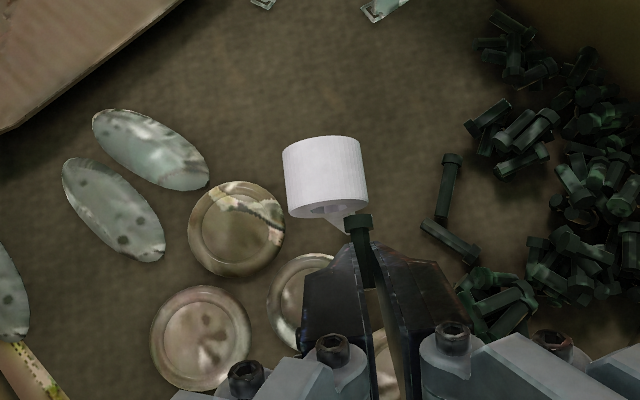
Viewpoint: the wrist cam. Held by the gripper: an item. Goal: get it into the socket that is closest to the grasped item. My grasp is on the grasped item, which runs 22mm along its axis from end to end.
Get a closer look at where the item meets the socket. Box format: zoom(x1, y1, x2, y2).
zoom(300, 150, 450, 300)
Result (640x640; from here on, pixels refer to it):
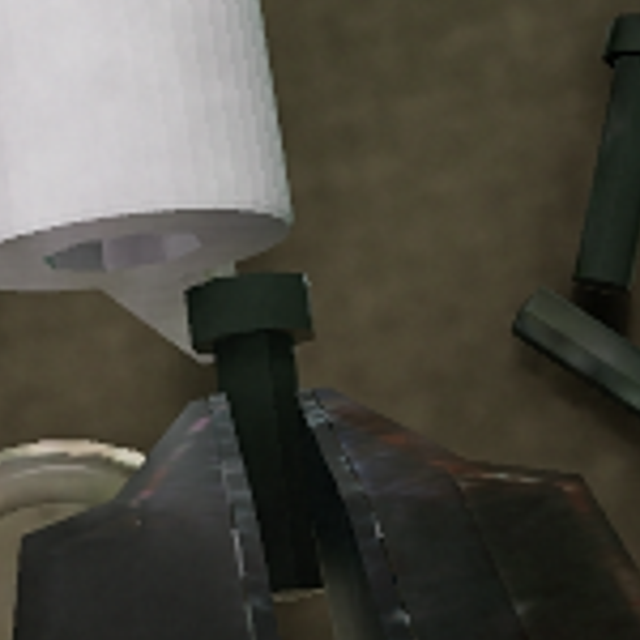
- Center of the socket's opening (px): [123, 252]
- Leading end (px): [246, 286]
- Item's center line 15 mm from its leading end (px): [272, 498]
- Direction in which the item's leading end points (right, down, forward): [-0.10, -0.96, 0.26]
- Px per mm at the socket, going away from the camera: 2.9
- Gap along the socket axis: 4.2 mm
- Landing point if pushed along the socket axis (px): [238, 230]

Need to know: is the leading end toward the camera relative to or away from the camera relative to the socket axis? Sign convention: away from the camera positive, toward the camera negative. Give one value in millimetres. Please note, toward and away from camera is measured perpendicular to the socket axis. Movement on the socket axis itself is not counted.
-2.3

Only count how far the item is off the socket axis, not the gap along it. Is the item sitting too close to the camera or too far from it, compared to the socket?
Too close

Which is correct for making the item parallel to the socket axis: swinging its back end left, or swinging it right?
Right

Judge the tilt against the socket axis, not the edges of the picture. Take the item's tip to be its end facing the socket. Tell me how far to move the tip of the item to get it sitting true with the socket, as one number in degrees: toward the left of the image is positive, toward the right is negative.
2°

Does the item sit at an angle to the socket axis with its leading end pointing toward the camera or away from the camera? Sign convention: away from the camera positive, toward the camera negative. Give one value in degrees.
2
